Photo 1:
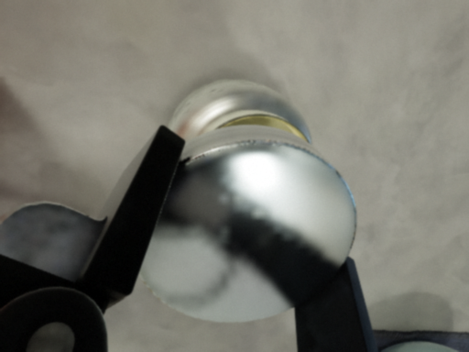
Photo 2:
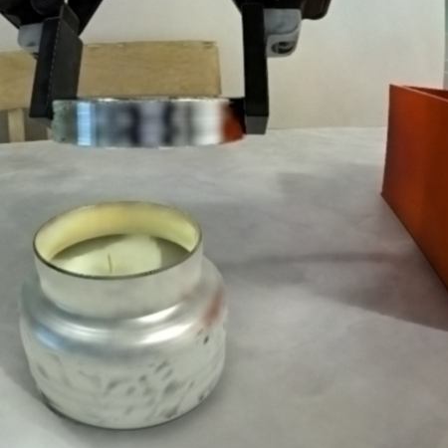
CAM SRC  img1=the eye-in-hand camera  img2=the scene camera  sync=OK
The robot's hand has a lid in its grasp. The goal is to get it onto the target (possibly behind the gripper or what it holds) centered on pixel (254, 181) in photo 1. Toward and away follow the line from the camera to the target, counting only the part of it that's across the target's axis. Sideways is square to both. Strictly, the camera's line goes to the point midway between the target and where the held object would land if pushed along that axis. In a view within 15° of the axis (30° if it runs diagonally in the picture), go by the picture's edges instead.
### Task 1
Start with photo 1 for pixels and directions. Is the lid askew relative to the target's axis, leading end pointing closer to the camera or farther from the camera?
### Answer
Closer
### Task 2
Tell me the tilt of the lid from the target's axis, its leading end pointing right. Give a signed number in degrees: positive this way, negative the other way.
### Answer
+5
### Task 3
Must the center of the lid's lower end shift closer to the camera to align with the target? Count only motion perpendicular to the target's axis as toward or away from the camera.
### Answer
No
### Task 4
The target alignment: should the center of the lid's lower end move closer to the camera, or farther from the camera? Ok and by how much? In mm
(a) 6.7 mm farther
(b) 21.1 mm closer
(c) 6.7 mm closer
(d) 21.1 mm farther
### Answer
a
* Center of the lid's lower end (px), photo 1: (242, 221)
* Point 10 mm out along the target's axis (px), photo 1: (260, 191)
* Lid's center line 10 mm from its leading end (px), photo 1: (248, 242)
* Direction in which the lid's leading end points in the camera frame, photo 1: [-0.14, -0.44, 0.89]
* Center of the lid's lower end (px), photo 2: (148, 134)
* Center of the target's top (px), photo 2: (117, 232)
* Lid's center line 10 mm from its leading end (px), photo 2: (148, 104)
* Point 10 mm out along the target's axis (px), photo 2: (115, 206)
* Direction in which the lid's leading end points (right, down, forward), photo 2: [0.02, 0.98, 0.21]
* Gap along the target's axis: 33.0 mm
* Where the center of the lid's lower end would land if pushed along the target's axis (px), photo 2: (151, 225)
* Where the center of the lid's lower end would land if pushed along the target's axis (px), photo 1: (225, 181)
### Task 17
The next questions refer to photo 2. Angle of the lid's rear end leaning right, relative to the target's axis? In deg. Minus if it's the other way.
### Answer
+1
